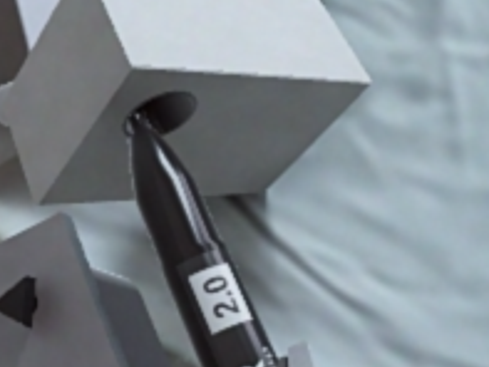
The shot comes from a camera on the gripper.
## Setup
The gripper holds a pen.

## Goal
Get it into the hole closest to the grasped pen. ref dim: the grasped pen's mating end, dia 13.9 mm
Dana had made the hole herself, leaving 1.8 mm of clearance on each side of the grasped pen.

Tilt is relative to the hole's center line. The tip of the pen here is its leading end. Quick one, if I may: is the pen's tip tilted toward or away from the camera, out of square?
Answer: Toward
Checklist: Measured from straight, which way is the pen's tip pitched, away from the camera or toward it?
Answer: The tip is pitched 3° toward the camera.
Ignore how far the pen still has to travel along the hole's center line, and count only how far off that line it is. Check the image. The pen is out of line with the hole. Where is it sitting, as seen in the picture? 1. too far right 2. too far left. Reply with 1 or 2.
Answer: 2
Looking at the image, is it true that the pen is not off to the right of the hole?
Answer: Yes
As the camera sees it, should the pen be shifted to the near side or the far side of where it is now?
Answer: the far side
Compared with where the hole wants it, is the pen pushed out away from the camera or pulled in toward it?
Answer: Pulled in
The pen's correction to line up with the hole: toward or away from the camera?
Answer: Away
